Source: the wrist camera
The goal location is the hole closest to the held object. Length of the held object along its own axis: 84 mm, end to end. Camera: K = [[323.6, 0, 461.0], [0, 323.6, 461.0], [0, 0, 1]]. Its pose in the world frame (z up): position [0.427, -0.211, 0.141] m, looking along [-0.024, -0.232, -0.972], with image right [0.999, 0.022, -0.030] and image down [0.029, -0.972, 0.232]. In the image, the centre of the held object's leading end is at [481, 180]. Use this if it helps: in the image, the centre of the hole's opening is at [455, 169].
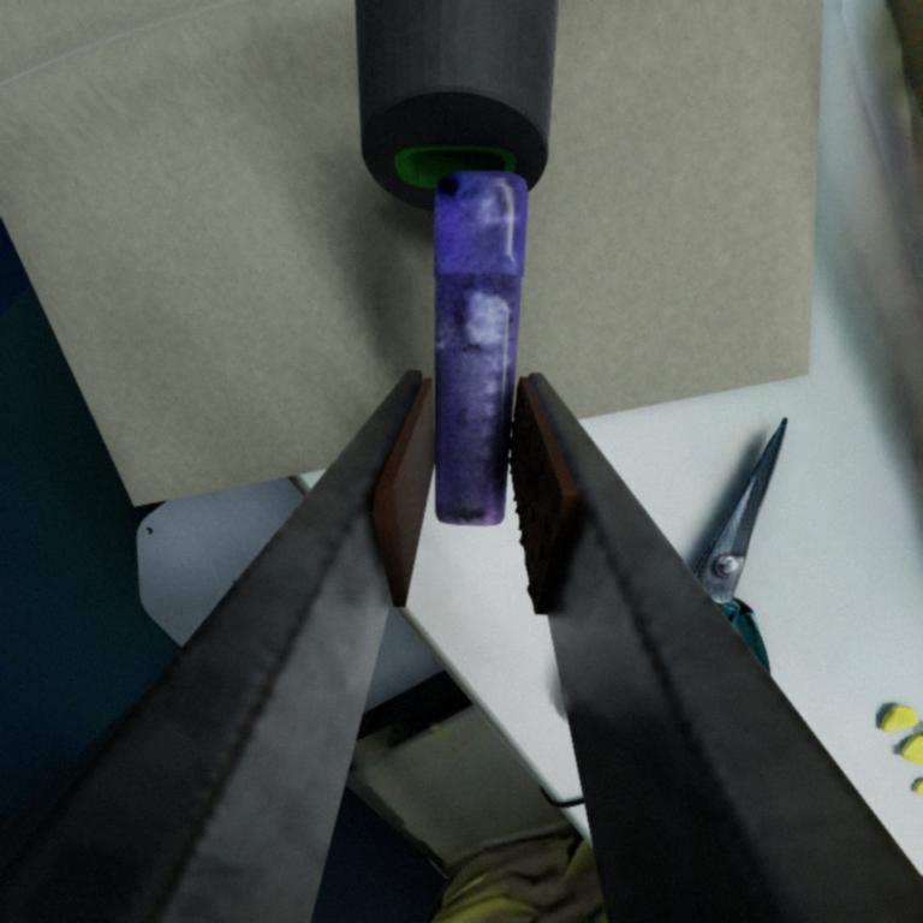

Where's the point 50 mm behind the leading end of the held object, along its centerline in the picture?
[473, 407]

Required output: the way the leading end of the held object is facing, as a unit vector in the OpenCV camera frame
[0.02, -0.95, -0.32]

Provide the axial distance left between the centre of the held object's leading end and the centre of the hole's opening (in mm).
3 mm

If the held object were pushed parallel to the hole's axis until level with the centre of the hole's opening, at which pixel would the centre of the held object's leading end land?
[482, 164]

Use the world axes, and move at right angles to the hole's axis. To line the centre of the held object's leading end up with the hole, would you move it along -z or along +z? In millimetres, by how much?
-z, 2 mm

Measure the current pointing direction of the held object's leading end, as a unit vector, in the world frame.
[0.00, 1.00, 0.09]

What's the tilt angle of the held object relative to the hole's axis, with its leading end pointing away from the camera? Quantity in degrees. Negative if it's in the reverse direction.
-5

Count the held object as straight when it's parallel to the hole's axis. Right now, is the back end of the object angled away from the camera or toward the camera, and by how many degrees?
Away from the camera, 5 degrees

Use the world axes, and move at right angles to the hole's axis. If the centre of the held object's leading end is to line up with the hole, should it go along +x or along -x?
-x

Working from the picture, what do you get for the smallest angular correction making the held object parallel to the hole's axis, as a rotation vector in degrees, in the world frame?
[-5, 0, 0]

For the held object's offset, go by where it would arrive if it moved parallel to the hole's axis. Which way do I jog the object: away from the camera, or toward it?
away
